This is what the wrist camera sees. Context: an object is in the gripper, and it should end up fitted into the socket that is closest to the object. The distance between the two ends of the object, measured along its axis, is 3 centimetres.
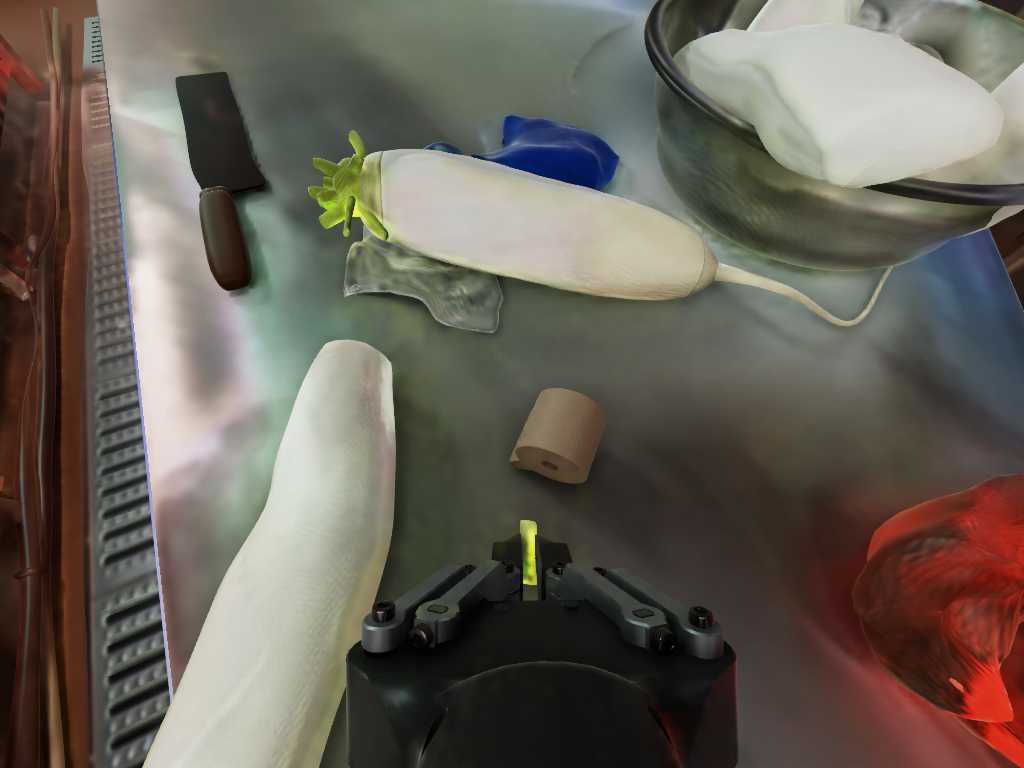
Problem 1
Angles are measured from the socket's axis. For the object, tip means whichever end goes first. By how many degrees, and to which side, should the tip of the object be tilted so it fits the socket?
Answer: 22° to the right

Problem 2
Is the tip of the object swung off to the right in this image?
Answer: No.

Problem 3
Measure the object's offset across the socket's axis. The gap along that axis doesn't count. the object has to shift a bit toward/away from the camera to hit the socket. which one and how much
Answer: away, 3.0 mm

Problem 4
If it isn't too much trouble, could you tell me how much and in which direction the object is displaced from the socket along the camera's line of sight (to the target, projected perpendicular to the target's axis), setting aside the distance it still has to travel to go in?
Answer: 3.0 mm toward the camera
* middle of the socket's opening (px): (549, 465)
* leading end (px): (527, 520)
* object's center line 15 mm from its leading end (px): (528, 551)
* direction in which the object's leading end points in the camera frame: [0.01, -0.87, 0.49]
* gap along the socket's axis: 32.2 mm
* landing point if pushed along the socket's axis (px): (549, 463)
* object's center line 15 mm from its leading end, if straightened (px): (516, 548)
